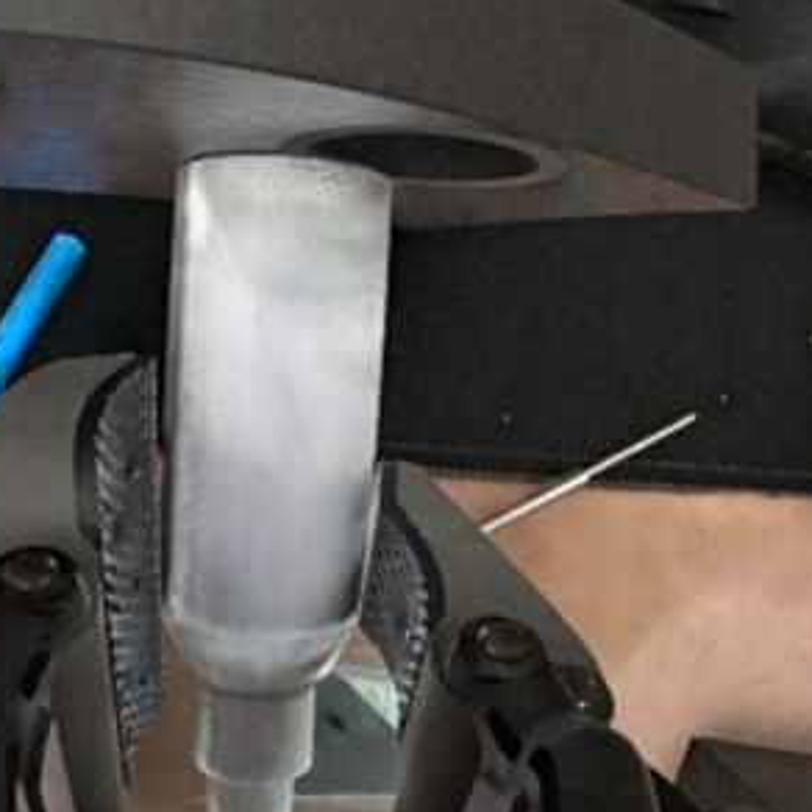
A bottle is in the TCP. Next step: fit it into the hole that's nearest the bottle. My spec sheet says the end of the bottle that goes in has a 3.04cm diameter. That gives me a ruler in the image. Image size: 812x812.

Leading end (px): (284, 161)
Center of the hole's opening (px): (423, 159)
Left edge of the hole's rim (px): (305, 152)
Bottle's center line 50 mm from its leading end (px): (264, 502)
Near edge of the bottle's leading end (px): (277, 140)
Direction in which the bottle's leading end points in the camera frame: [0.06, -0.98, -0.18]
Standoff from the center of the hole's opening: 0.3 mm
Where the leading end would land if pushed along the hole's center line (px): (284, 159)

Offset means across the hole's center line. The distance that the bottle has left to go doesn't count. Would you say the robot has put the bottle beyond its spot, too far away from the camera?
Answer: Yes

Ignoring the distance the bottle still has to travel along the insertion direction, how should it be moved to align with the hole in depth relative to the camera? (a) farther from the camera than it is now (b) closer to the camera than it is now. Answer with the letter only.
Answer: b
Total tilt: 0.3 degrees
